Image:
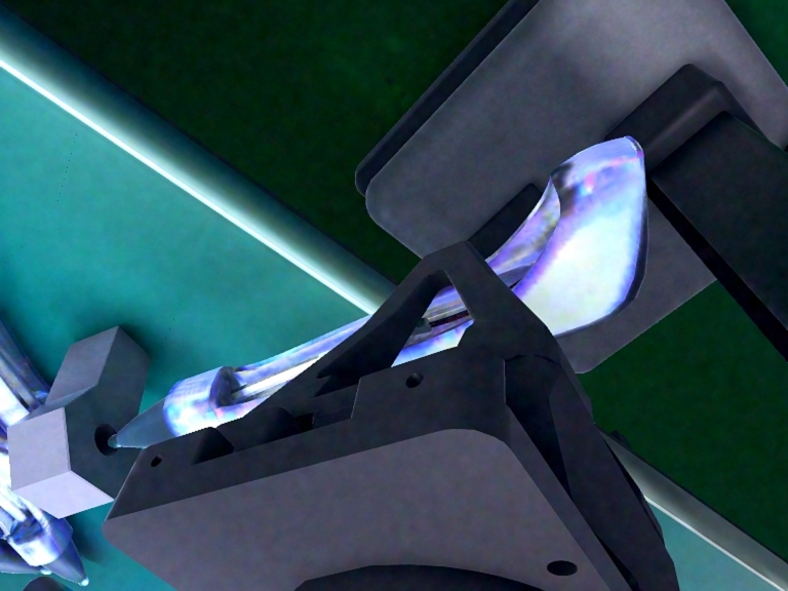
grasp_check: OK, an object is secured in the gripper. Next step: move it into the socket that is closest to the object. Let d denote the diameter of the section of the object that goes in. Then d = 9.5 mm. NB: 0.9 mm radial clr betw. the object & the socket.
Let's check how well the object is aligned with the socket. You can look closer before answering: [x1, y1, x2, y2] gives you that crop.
[70, 390, 210, 530]
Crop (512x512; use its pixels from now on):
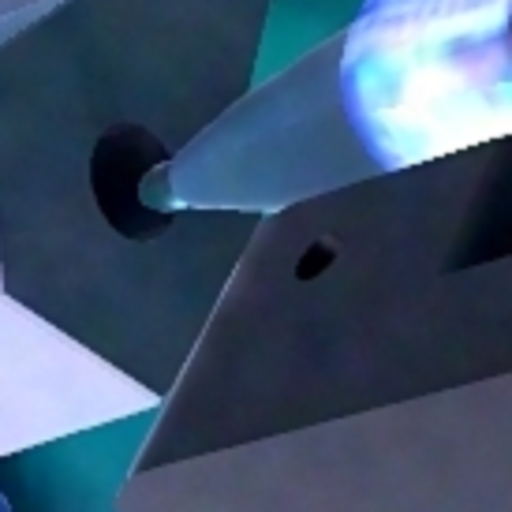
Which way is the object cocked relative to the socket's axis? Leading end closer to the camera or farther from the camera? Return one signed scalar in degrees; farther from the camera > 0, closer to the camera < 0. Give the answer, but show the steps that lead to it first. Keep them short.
If it were straight, the object would be seen about 52° from end-on
It's seen about 44° from end-on
Its rear end leans 52 - 44 = 8° closer to the camera, so its leading end points farther from the camera
Final answer: 8
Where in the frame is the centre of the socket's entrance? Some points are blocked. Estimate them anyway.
x=135, y=181
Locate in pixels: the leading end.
x=149, y=194
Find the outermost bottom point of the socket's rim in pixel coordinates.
x=153, y=240
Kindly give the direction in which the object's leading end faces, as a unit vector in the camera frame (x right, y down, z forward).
[-0.87, 0.36, 0.33]
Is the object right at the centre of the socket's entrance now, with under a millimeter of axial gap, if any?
Yes
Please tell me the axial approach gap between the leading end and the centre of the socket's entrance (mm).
1.0
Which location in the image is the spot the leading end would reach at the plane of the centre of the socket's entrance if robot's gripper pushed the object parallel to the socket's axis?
x=140, y=197
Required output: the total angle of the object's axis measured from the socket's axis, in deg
8
